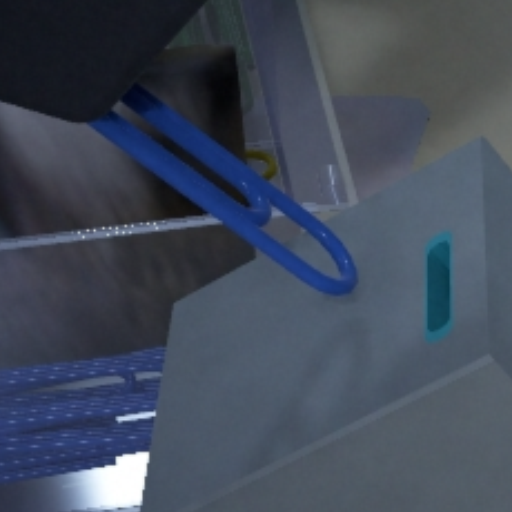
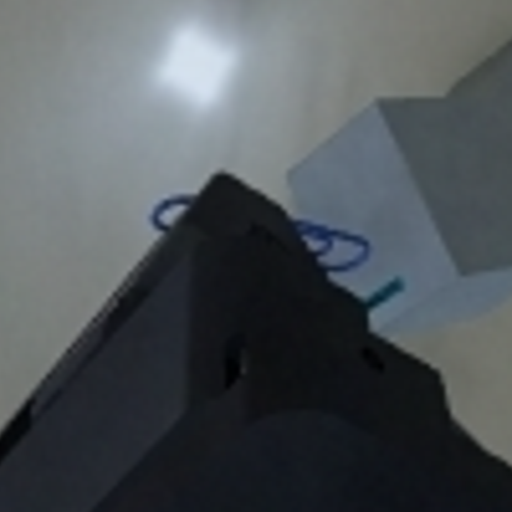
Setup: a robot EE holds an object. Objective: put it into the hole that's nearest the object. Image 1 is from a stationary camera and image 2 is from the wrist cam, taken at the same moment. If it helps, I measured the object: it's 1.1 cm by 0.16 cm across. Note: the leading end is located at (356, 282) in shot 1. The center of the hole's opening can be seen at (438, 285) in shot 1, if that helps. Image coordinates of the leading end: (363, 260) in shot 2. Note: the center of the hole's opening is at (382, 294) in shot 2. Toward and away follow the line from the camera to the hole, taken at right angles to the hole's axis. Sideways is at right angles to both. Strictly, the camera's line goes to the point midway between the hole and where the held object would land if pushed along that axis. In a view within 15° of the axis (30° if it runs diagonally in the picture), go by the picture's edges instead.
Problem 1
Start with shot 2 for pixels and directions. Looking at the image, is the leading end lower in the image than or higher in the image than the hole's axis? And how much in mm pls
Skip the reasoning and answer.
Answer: 7 mm higher
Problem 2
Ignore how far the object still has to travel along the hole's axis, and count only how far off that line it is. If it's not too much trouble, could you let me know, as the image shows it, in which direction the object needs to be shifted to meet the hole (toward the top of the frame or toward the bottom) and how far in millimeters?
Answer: Toward the bottom of the frame, 7 mm
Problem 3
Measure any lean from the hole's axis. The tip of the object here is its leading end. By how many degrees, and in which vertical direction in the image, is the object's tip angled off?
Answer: 16° down
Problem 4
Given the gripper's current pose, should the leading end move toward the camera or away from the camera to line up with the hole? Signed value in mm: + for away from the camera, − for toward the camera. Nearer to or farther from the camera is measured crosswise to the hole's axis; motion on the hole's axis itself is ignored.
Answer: 0
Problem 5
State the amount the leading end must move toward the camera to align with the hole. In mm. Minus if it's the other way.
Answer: 0
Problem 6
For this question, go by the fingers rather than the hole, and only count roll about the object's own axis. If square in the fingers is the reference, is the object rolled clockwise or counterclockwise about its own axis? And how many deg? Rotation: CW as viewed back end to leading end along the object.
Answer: 6° clockwise
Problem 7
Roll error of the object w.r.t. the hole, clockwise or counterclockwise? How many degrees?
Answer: 9° counterclockwise
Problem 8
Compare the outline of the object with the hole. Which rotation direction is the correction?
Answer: Clockwise
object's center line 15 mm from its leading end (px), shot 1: (220, 182)
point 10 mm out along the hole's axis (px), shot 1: (371, 210)
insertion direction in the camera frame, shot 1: [0.52, 0.63, 0.58]
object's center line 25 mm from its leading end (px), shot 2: (268, 235)
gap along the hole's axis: 3 mm
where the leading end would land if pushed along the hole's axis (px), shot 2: (374, 258)
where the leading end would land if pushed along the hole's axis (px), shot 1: (376, 304)
